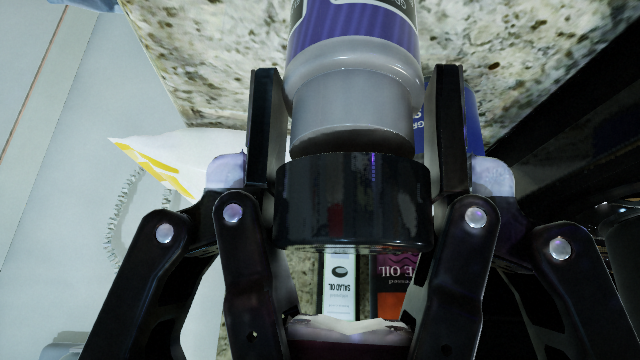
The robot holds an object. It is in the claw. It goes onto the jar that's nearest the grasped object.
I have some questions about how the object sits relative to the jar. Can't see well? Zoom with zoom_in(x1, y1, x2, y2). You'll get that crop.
zoom_in(230, 90, 470, 330)
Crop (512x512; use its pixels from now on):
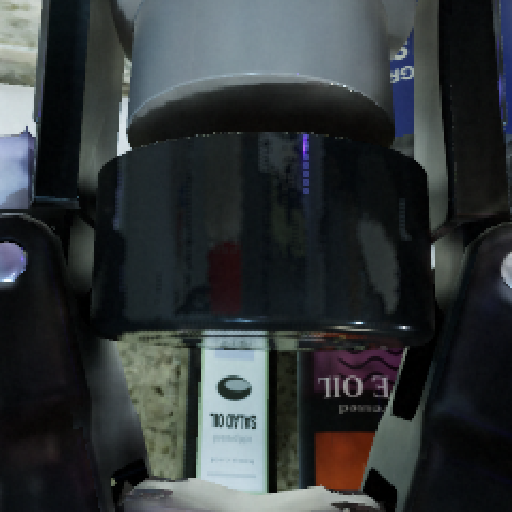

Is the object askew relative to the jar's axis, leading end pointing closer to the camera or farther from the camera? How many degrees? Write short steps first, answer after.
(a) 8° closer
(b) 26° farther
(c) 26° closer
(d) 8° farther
If it were straight, the object would be seen about 67° from end-on
It's seen about 75° from end-on
Its tail end leans 75 - 67 = 8° farther from the camera, so its leading end points closer to the camera
Answer: a
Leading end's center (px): (259, 185)
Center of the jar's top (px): (258, 144)
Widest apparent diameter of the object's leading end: 329 px
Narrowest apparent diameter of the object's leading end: 89 px
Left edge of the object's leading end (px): (101, 184)
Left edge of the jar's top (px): (126, 144)
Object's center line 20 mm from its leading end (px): (258, 330)
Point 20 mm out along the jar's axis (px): (257, 277)
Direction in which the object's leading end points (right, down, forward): [0.02, -0.97, 0.25]
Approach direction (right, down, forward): [0.04, -0.92, 0.38]
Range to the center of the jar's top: 10.7 cm
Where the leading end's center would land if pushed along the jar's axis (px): (259, 137)
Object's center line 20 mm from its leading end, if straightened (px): (258, 327)
